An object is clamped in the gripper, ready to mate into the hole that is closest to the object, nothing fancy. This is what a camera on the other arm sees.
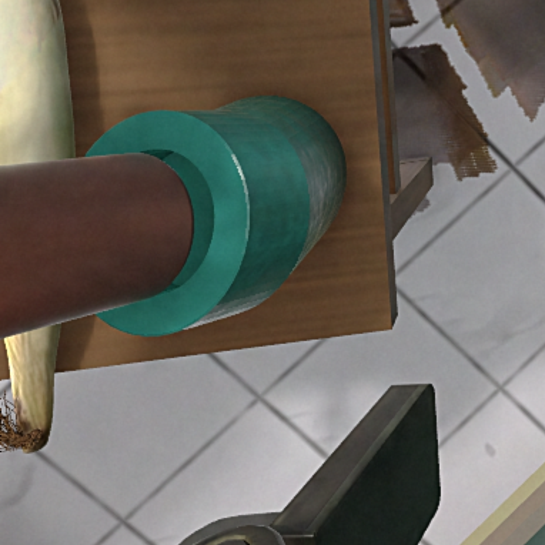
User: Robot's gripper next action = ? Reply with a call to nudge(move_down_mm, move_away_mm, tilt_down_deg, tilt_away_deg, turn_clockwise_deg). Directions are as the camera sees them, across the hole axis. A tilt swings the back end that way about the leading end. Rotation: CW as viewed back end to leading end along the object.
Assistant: nudge(-0.7, 0.4, -2, -6, 0)
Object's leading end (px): [142, 224]
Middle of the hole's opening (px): [152, 221]
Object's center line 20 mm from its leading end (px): [96, 233]
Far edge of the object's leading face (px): [90, 232]
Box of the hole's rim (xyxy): [92, 148, 214, 296]
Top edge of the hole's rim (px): [149, 149]
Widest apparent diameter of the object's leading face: 142 px
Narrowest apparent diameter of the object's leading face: 105 px
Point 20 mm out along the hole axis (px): [112, 227]
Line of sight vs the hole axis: 45°
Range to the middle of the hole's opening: 47.2 cm
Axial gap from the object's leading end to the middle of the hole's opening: 5.8 mm
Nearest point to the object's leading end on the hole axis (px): [141, 223]
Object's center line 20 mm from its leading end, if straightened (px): [100, 231]
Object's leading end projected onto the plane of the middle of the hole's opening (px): [153, 223]
